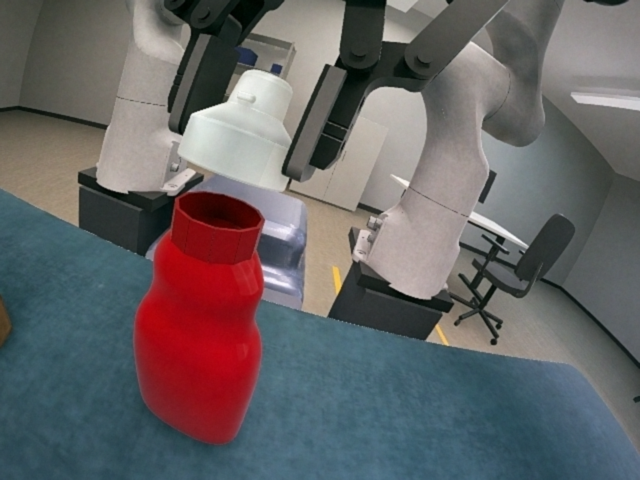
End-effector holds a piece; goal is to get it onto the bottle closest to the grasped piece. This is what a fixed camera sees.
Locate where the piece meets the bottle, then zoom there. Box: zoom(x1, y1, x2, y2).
zoom(110, 30, 400, 320)
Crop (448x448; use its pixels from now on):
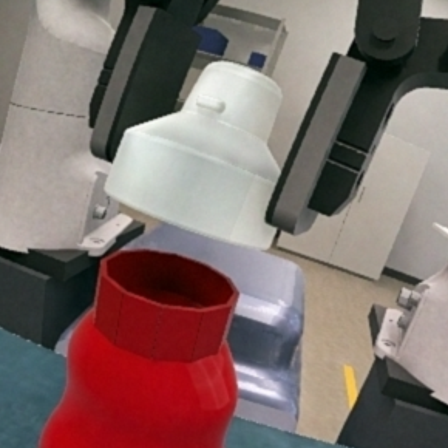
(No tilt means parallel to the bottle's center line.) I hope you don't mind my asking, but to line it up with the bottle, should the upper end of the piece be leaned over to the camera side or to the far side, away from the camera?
Camera side
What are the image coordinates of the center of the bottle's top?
[170, 276]
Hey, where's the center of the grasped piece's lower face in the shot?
[186, 217]
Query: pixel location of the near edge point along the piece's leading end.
[185, 229]
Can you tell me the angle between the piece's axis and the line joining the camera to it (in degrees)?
84°
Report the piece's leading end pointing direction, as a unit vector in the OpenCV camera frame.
[-0.39, 0.89, 0.21]
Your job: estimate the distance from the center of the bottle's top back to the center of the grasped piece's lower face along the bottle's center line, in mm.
15.3 mm
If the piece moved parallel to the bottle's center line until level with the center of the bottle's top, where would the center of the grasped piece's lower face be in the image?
[171, 277]
